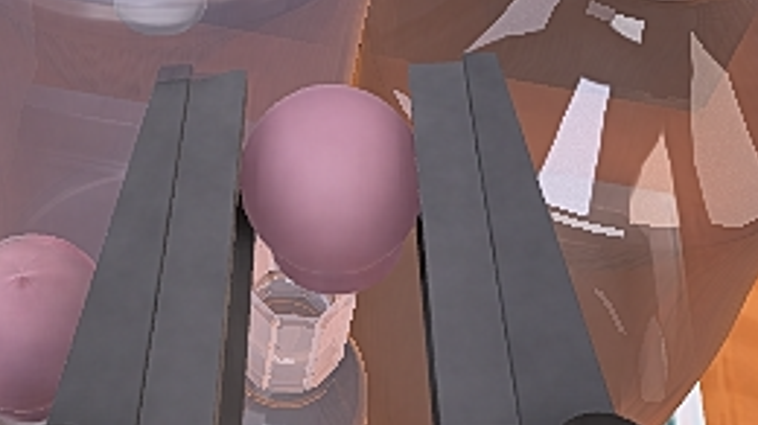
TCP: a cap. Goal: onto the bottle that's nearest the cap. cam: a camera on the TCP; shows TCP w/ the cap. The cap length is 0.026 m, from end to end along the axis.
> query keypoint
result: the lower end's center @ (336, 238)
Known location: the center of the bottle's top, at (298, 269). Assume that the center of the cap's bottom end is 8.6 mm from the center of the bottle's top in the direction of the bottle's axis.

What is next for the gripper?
Swing the cap's top 10° right and 4° toward the camera, pivoting on its lower end. Shift the cap 4.6 mm left and 0.9 mm toward the camera. Then slide it straight on.
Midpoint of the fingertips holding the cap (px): (331, 131)
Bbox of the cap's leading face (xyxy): [270, 186, 404, 296]
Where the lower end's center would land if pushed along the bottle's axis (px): (330, 270)
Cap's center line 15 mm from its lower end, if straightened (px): (349, 177)
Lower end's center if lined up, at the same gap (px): (304, 237)
